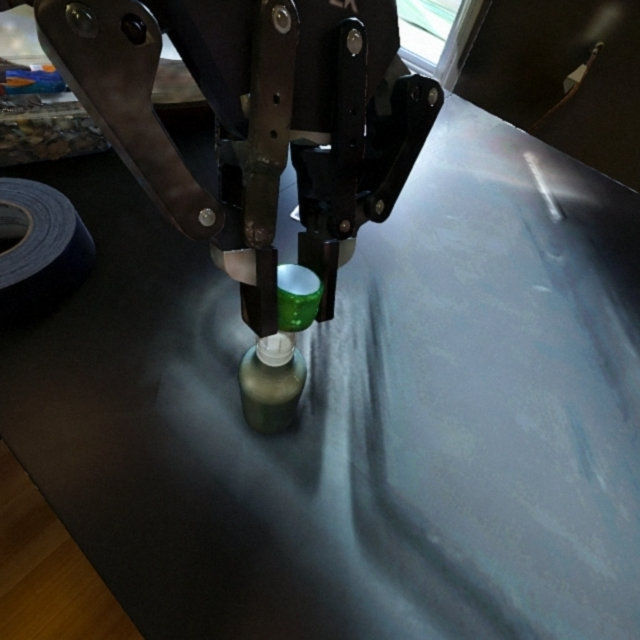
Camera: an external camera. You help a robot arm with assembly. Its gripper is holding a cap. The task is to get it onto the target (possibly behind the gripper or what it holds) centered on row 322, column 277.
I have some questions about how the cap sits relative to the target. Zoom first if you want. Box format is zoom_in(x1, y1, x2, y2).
zoom_in(210, 260, 340, 390)
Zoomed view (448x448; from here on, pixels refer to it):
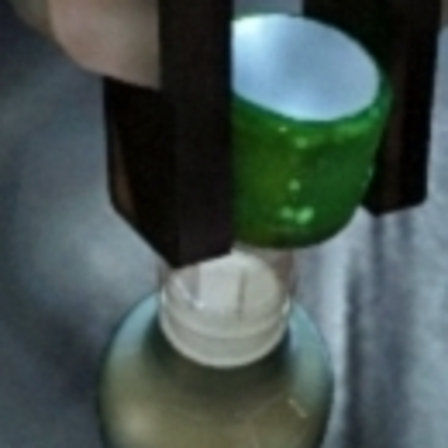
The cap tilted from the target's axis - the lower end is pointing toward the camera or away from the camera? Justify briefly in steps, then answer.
If it were straight, the cap would be seen about 33° from end-on
It's seen about 48° from end-on
Its back end leans 48 - 33 = 15° away from the camera, so its lower end points toward the camera
Answer: toward
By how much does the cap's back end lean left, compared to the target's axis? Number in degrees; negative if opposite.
-6
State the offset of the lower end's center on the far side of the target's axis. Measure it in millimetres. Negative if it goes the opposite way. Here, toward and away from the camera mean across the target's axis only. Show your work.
Lower end at (266, 182), target at (233, 215)
Gap along the axis ≈ 21.8 mm
Pushed straight on, it lands at (255, 260)
Its miss has a component of 43.1 px toward the camera
Scale that way ≈ 5.75 px/mm
Offset = 43.1 / 5.75 = 7.5 mm
Answer: -7.5
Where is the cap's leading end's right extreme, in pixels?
(357, 200)
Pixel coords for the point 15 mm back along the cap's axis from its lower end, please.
(289, 96)
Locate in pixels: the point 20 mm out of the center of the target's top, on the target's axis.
(240, 140)
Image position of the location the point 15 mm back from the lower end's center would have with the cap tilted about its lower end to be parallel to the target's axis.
(275, 116)
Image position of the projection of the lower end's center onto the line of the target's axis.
(241, 133)
